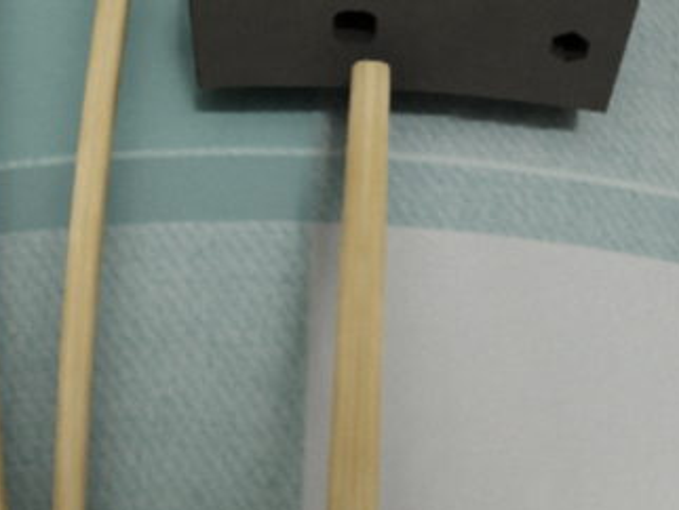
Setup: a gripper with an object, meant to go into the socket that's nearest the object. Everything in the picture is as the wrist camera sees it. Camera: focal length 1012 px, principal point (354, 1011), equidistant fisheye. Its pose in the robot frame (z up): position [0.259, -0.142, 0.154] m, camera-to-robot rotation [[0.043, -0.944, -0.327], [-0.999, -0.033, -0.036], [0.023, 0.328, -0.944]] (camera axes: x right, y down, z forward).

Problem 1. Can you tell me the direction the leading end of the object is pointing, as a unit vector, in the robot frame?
[0.90, 0.00, -0.43]

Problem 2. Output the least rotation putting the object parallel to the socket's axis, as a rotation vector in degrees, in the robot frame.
[0, -3, 0]

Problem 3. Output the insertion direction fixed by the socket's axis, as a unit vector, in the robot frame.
[0.92, 0.00, -0.39]

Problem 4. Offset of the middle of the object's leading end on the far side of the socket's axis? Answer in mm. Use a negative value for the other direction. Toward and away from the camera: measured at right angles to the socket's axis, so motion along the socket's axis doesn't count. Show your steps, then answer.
Leading end at (370, 73), socket at (354, 27)
Gap along the axis ≈ 5.3 mm
Pushed straight in, it lands at (371, 55)
Its miss has a component of 27.6 px to the far side
Scale that way ≈ 5.28 px/mm
Offset = 27.6 / 5.28 = 5.2 mm
Answer: 5.2

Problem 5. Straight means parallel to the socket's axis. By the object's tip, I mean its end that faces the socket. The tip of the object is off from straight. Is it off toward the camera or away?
away

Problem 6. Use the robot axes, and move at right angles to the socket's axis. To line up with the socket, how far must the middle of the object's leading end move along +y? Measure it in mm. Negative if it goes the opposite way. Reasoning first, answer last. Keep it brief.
Move right ≈ -2.5 mm, along [0.00, -1.00, 0.00]
Move to the far side ≈ -5.2 mm, along [-0.39, 0.00, -0.92]
y: -2.5 × -1.0 + -5.2 × 0.0 = 2.5 mm
Answer: 2.5

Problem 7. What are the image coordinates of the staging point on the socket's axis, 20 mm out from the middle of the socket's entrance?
(350, 97)

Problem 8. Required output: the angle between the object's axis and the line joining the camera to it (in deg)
30°

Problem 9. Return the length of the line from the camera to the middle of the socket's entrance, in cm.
16.3 cm

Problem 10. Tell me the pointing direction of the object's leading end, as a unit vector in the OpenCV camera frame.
[0.03, -0.99, 0.11]

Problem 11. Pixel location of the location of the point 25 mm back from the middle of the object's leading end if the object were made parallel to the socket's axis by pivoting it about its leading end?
(366, 171)
